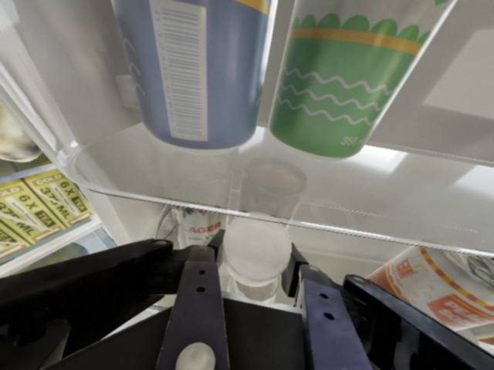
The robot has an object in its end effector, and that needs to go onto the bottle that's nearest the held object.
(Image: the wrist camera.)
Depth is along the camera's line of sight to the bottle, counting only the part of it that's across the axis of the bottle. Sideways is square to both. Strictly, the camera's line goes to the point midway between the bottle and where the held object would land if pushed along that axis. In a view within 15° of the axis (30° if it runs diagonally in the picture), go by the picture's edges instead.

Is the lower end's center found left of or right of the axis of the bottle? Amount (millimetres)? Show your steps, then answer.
Lower end at (254,250), bottle at (257,274)
Gap along the axis ≈ 31.2 mm
Pushed straight on, it lands at (247,270)
Its miss has a component of 10.4 px left
Scale that way ≈ 1.24 px/mm
Offset = 10.4 / 1.24 = 8.4 mm
=> Left, 8.4 mm

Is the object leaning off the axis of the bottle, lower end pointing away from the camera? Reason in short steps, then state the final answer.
If it were straight, the object would be seen about 31° from end-on
It's seen about 19° from end-on
Its top leans 31 - 19 = 12° toward the camera, so its lower end points away from the camera
=> Yes

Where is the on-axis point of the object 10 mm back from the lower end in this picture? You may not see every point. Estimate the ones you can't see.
(256,246)

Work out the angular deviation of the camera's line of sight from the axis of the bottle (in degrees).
25°

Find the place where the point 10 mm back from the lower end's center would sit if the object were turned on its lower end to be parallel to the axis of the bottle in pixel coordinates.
(256,243)
